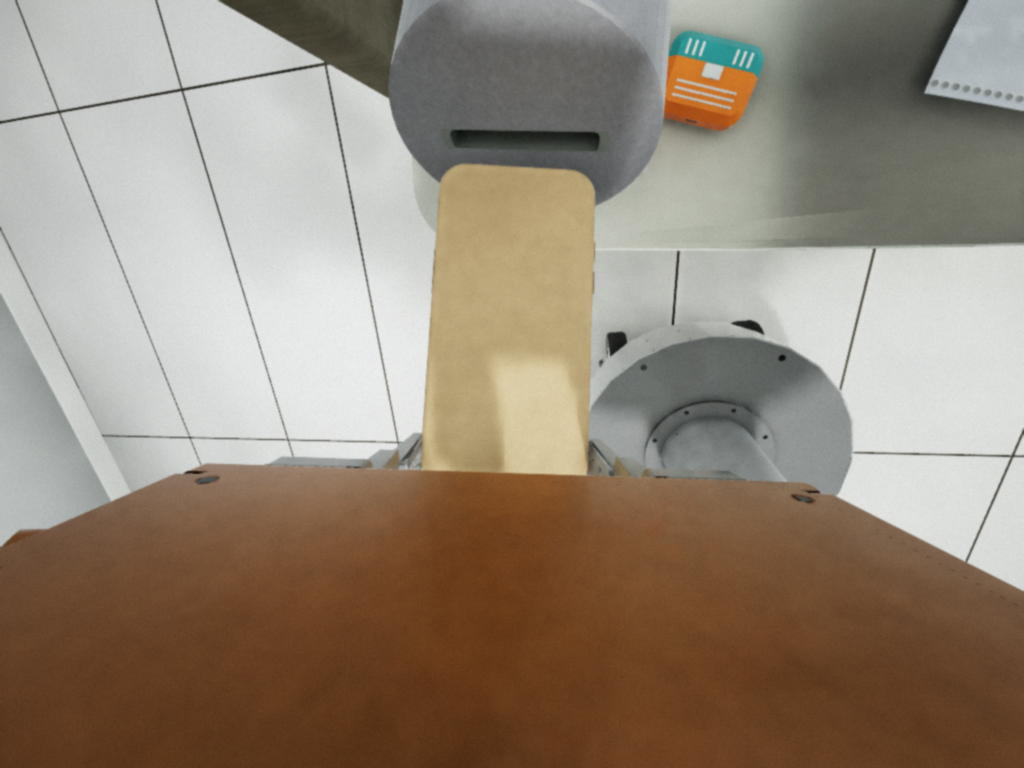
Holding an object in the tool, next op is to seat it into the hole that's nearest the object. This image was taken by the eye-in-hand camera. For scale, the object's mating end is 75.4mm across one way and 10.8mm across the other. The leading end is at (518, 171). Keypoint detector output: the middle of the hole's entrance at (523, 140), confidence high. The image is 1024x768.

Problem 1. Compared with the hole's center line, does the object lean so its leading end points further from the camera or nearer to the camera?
nearer
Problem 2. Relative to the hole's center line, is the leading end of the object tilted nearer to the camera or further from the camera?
nearer
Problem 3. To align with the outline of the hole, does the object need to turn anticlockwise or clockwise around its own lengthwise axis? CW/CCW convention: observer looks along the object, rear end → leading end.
anticlockwise
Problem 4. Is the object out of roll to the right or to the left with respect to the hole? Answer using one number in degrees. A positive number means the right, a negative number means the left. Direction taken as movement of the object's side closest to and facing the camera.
+8
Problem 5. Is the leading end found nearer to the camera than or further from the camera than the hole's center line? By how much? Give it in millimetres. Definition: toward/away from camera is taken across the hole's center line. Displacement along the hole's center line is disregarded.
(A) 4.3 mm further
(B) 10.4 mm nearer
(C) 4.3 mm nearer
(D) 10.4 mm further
C
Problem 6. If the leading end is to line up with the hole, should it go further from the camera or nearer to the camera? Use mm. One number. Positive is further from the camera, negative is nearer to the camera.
+4.3
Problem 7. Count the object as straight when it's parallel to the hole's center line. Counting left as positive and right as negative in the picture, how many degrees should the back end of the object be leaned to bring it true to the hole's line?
5°
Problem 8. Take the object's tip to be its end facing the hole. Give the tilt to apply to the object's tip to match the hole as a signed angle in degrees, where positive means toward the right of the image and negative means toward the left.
+5°
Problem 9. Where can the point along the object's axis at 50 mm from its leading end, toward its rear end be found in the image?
(513, 269)
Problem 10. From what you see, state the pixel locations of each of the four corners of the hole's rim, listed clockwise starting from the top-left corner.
(448, 129), (600, 132), (598, 151), (454, 147)
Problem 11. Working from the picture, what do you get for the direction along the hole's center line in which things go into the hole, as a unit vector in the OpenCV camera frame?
[0.12, -0.98, 0.14]
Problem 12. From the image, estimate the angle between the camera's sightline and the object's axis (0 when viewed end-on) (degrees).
55°
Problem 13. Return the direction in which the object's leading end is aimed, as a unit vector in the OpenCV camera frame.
[0.05, -0.99, 0.10]
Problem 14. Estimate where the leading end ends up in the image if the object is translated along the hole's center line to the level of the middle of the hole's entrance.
(523, 133)
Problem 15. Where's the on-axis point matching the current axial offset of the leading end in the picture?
(518, 177)
